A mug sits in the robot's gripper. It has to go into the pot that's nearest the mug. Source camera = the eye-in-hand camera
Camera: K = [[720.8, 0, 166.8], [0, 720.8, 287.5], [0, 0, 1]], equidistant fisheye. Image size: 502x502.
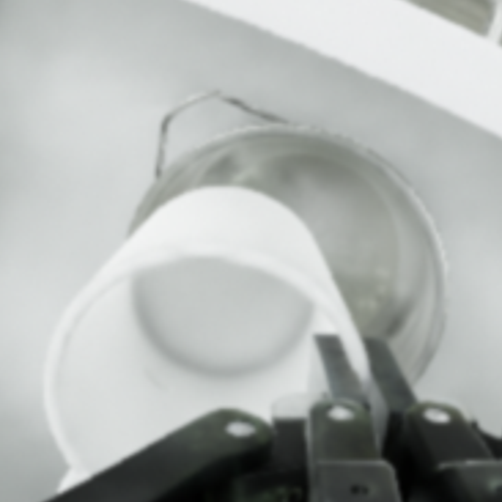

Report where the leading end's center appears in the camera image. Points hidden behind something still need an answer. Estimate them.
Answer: (223, 285)
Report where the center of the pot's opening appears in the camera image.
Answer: (279, 293)
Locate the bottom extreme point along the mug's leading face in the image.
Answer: (221, 376)
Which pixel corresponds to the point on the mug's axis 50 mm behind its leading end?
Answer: (214, 346)
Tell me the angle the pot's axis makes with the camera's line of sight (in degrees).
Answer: 20°
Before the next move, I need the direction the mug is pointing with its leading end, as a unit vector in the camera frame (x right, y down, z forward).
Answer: [0.12, -0.32, 0.94]
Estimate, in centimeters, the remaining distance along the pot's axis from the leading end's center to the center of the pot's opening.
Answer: Can't tell exactly at this size: about 1.80 to 4.50 cm. A closer look would help.
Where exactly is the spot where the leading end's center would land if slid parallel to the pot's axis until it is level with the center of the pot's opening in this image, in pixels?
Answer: (241, 261)
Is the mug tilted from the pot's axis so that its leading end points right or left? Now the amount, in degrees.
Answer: Left, 10°
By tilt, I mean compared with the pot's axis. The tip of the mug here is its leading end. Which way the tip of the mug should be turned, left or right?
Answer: It should be turned to the right.
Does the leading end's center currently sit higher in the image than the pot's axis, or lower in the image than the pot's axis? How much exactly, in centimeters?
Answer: Higher, 1.05 cm
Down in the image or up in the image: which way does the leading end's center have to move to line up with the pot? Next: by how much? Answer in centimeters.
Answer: Down, 1.05 cm
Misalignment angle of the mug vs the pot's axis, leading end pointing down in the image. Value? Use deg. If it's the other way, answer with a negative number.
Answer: 0
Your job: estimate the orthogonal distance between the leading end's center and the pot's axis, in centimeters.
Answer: 1.76 cm
